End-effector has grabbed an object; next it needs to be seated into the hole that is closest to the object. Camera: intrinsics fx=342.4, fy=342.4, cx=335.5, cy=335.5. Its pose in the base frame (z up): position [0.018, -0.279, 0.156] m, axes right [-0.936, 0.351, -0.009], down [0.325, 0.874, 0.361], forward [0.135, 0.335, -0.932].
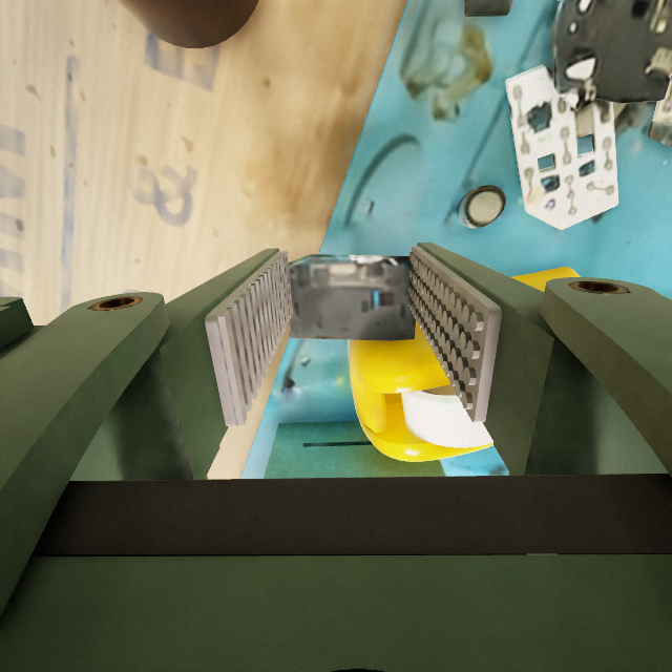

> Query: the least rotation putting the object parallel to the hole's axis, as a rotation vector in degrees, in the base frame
[9, -3, 0]
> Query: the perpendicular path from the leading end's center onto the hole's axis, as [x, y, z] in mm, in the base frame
[-0.1, 0.0, -11.9]
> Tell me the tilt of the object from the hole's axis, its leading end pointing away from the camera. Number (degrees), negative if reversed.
9
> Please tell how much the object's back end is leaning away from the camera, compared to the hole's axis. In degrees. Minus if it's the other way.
-9
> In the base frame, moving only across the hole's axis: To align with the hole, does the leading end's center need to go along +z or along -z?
-z
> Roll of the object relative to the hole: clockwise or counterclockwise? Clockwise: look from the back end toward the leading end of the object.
clockwise
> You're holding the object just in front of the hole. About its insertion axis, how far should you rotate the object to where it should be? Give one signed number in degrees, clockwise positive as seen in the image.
-7°
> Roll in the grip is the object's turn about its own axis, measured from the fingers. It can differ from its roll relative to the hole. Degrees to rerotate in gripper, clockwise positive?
-6°
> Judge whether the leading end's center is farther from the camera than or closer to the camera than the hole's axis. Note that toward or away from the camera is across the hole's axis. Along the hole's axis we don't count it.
closer
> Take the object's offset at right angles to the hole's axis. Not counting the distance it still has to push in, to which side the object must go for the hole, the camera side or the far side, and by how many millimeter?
To the far side, 12 mm.
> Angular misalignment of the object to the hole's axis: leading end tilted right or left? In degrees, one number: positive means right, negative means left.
0
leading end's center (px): [350, 339]
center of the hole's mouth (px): [353, 443]
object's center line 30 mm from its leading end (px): [347, 263]
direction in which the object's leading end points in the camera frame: [0.05, 0.86, 0.51]
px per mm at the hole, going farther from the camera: 1.4
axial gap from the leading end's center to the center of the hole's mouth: 59 mm
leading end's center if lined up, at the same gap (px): [349, 328]
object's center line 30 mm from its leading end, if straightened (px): [348, 260]
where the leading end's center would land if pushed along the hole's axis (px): [354, 461]
